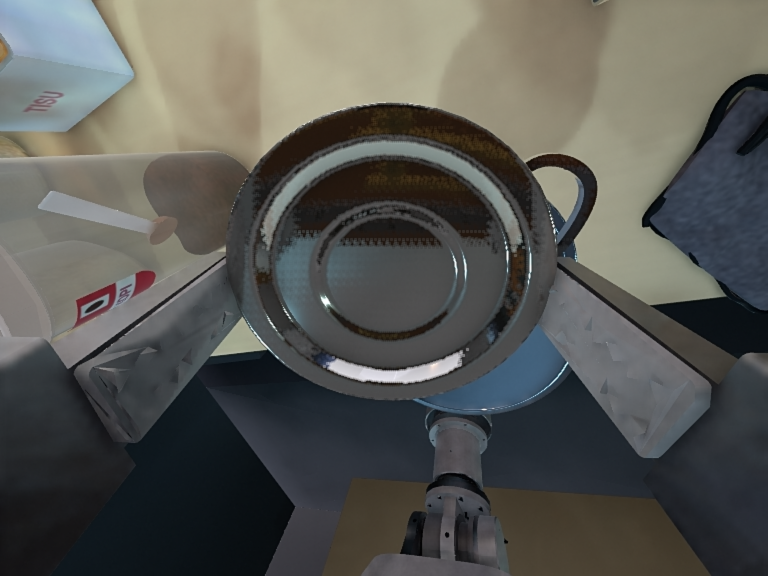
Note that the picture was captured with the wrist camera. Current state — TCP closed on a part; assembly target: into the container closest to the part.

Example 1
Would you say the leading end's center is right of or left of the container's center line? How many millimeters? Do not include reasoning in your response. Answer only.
22.8 mm left

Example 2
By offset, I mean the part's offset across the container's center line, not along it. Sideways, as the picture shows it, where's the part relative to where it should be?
Too far left

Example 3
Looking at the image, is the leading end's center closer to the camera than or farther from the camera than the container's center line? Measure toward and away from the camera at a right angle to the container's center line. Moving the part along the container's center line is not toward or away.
closer

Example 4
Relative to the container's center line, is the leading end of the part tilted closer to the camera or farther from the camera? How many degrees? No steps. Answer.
0°

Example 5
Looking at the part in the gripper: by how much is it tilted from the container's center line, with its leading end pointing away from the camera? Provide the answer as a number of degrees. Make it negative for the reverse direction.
0

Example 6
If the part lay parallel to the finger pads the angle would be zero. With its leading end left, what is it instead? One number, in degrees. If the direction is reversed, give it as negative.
0

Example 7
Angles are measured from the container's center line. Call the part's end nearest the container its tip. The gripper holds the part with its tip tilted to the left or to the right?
The tip is tilted to the left.
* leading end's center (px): [389, 278]
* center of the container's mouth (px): [460, 341]
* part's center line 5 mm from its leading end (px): [388, 288]
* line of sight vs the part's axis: 28°
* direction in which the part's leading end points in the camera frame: [0.03, -0.49, 0.87]
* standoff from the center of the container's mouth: 14.5 mm
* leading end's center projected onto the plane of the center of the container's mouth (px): [399, 257]
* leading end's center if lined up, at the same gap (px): [460, 373]
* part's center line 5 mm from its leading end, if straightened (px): [384, 287]
